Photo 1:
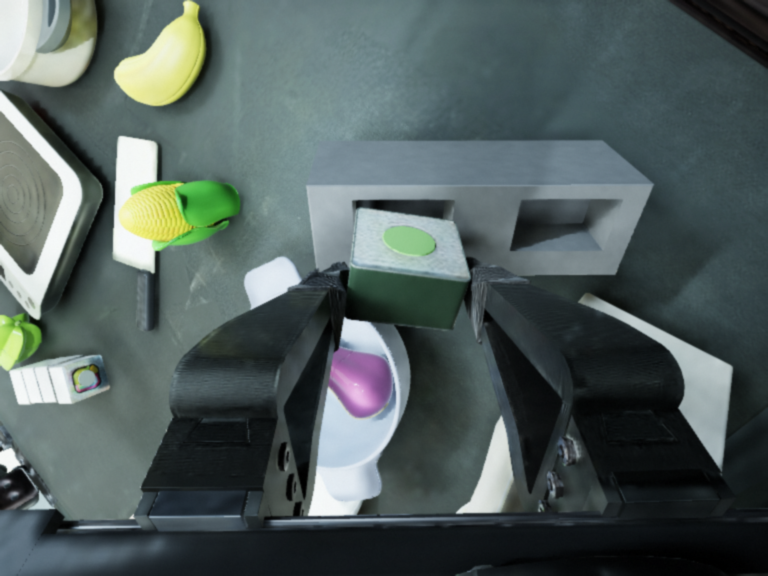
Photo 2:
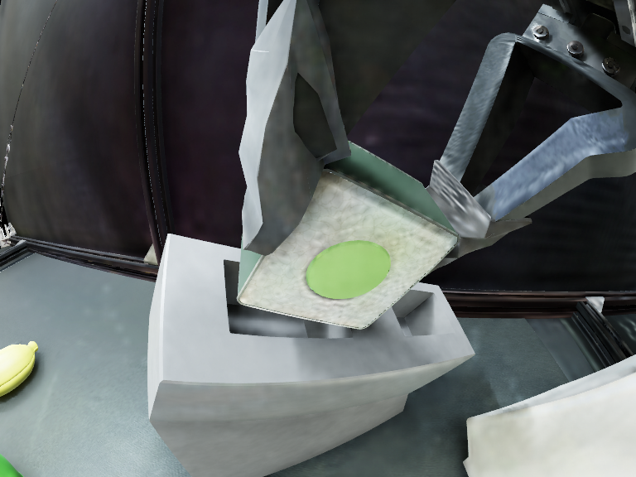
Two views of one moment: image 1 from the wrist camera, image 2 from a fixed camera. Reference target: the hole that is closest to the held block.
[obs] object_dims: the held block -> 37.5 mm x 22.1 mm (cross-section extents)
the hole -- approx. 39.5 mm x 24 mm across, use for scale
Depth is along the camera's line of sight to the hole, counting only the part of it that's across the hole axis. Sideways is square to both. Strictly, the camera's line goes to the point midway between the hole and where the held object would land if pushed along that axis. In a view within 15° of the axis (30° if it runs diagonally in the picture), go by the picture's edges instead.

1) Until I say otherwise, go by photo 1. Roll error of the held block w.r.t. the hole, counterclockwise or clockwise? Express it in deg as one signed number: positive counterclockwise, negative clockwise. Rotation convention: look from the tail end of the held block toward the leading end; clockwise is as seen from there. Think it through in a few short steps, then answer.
Across its leading end, its midline runs from (353, 231) to (448, 244)
Matched to the hole, that would run from (353, 238) to (449, 238)
So it's rolled about 9° clockwise
So: -9
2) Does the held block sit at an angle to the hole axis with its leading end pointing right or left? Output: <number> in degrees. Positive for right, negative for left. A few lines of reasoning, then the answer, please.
Leading end at (401, 238)
30 mm back along its center line: (404, 285)
If it were straight, that would be at (405, 286)
The difference has a component of 0.9 px left
At about 3.02 px/mm, that's 0.9 / 3.02 = 0.3 mm
Its tail end leans asin(0.3 / 30) = 1° that way, so its leading end points right
So: 1
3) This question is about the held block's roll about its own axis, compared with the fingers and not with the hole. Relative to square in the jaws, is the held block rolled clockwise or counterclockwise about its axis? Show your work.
Across its leading end, its midline runs from (353, 231) to (448, 244)
Square in the fingers, that would run from (353, 238) to (449, 237)
So it's rolled about 9° clockwise
So: Clockwise
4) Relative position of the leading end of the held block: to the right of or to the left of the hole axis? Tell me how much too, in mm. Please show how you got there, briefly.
Leading end at (401, 238), hole at (402, 226)
Gap along the axis ≈ 8.0 mm
Pushed straight in, it lands at (400, 227)
Its miss has a component of 1.9 px left
Scale that way ≈ 2.49 px/mm
Offset = 1.9 / 2.49 = 0.8 mm
So: Left, 0.8 mm
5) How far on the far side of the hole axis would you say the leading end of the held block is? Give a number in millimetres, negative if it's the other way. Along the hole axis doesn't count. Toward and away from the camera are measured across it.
0.3
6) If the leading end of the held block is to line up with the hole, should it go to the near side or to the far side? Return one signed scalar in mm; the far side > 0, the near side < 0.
-0.3
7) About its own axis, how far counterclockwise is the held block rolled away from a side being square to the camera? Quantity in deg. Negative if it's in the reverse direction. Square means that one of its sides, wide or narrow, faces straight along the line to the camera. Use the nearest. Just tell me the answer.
-13
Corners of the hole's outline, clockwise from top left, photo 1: (352, 199), (455, 199), (448, 251), (354, 252)
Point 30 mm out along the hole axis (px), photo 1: (406, 271)
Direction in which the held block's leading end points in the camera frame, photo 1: [0.00, -0.61, 0.79]
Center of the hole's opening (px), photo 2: (290, 301)
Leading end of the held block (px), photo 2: (301, 286)
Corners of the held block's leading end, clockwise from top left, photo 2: (239, 239), (348, 273), (363, 330), (234, 303)
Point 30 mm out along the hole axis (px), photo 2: (350, 230)
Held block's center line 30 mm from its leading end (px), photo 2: (366, 204)
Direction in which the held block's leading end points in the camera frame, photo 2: [-0.51, 0.68, 0.53]
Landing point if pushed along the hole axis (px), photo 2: (288, 302)
